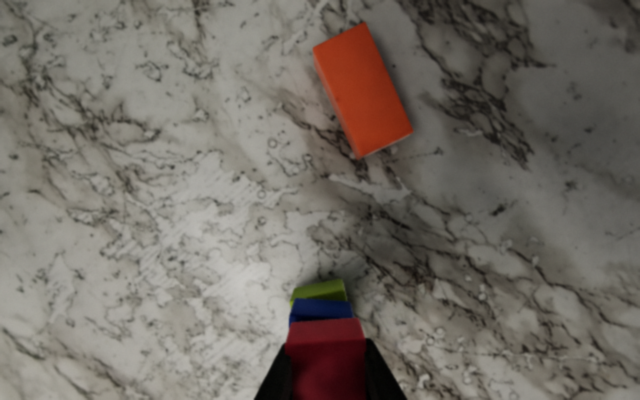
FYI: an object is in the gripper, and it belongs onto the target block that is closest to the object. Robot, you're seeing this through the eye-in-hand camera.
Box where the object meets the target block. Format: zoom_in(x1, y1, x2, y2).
zoom_in(250, 240, 410, 400)
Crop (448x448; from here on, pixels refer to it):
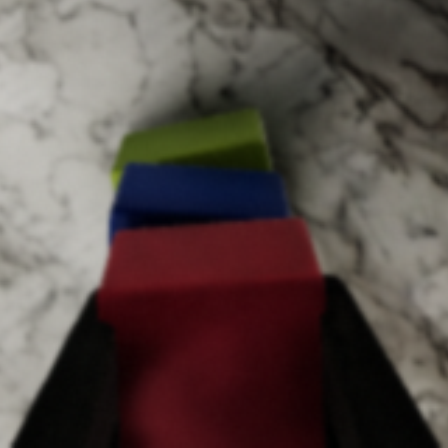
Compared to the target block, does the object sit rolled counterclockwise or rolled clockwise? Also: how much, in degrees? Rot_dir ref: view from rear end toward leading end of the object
8 degrees counterclockwise
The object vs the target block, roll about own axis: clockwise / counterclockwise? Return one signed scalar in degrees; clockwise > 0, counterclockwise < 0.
-8
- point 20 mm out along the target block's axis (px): (191, 421)
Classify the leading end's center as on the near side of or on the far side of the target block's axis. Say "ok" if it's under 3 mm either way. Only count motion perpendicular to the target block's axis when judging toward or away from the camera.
ok
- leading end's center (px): (217, 315)
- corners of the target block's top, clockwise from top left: (108, 207), (295, 220), (285, 397), (100, 382)
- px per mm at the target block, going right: 6.1
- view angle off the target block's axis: 38 degrees
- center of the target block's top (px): (196, 302)
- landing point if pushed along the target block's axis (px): (217, 301)
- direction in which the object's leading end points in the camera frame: [0.02, 0.02, 1.00]
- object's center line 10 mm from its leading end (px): (218, 366)
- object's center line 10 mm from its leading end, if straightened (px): (217, 371)
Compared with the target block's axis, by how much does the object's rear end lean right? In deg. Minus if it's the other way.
1
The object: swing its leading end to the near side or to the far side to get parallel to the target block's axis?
near side
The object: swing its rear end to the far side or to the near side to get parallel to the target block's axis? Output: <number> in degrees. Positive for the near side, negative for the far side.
-4
